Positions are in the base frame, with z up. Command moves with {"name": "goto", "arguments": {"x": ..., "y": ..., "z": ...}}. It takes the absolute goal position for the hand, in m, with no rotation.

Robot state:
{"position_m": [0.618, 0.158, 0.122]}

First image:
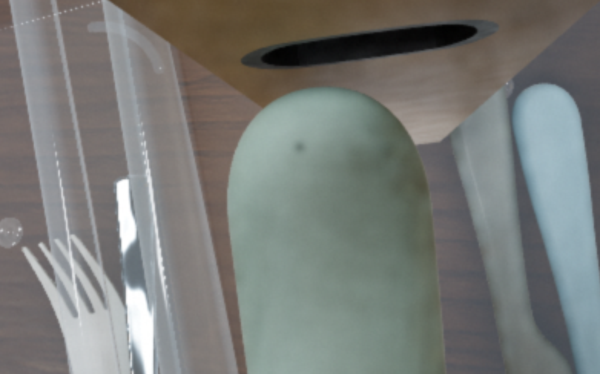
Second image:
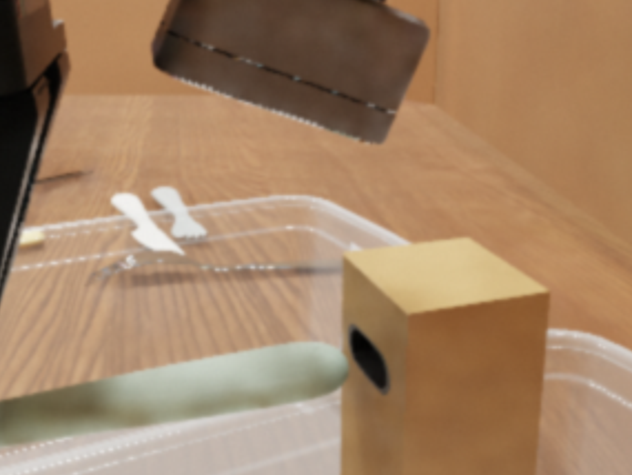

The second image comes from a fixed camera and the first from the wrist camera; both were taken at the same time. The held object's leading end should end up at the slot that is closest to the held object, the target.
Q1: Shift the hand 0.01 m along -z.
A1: {"name": "goto", "arguments": {"x": 0.618, "y": 0.158, "z": 0.112}}
